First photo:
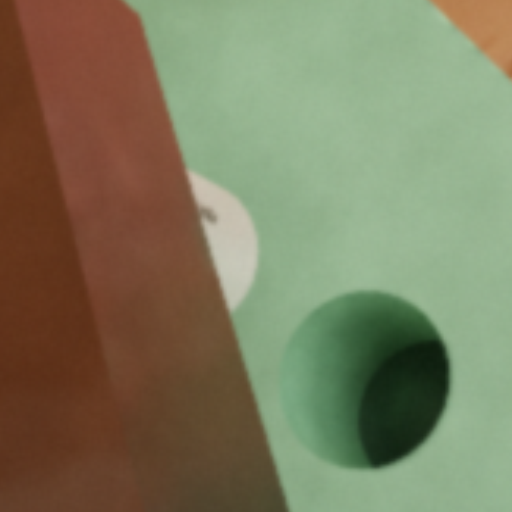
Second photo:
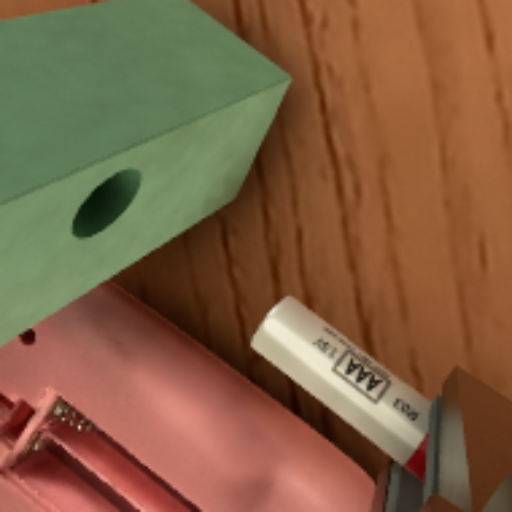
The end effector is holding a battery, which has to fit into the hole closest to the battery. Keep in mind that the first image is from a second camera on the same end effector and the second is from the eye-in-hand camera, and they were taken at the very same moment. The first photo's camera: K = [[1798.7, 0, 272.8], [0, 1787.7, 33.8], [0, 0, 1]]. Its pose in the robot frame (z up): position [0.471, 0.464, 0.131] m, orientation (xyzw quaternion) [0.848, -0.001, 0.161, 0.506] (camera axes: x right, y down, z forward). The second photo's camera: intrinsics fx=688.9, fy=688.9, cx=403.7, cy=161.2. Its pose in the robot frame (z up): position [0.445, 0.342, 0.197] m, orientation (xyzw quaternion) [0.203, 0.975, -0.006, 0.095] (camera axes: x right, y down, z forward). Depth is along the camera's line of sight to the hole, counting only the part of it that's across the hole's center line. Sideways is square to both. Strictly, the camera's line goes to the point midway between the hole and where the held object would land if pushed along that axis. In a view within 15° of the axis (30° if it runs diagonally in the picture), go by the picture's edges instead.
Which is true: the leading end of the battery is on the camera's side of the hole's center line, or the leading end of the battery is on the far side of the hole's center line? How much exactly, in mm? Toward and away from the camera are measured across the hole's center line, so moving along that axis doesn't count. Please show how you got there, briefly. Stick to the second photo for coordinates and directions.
The second photo: leading end at (270, 319), hole at (108, 203)
The first photo: leading end at (189, 257), hole at (363, 378)
Let g be the gap along the axis, d the offset away from the second photo's camera, and s the offset downward in the second photo
s ≈ -1.9 mm
In the second photo it looks 31.8 mm out along the axis: 0.91 g + 0.41 d = 31.8
In the first photo it looks -1.3 mm across the axis (down is positive): -0.92 d - 0.4 s = -1.3
Solving: g = 33.9 mm, d = 2.2 mm
So: 2.2 mm to the far side

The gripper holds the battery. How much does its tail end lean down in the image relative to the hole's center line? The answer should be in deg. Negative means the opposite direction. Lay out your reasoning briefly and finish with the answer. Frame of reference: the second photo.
Leading end at (270, 319)
30 mm back along its center line: (416, 433)
If it were straight, that would be at (413, 435)
The difference has a component of 4.0 px up in the image
At about 6.54 px/mm, that's 4.0 / 6.54 = 0.6 mm
Its tail end leans asin(0.6 / 30) = 1° that way, so its leading end points down in the image
So: -1

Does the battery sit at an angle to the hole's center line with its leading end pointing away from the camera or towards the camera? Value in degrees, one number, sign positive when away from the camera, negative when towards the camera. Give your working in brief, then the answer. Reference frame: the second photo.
If it were straight, the battery would be seen about 81° from end-on
It's seen about 78° from end-on
Its tail end leans 81 - 78 = 3° towards the camera, so its leading end points away from the camera
So: 3

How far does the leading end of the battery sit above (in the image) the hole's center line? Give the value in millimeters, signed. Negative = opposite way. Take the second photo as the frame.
1.9
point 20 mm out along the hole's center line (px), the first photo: (281, 332)
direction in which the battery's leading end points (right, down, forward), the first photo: [0.37, 0.29, 0.89]
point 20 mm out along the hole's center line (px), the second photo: (197, 275)
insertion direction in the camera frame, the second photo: [-0.80, -0.59, 0.14]
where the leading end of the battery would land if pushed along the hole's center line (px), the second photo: (120, 198)
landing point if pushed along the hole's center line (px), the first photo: (344, 349)
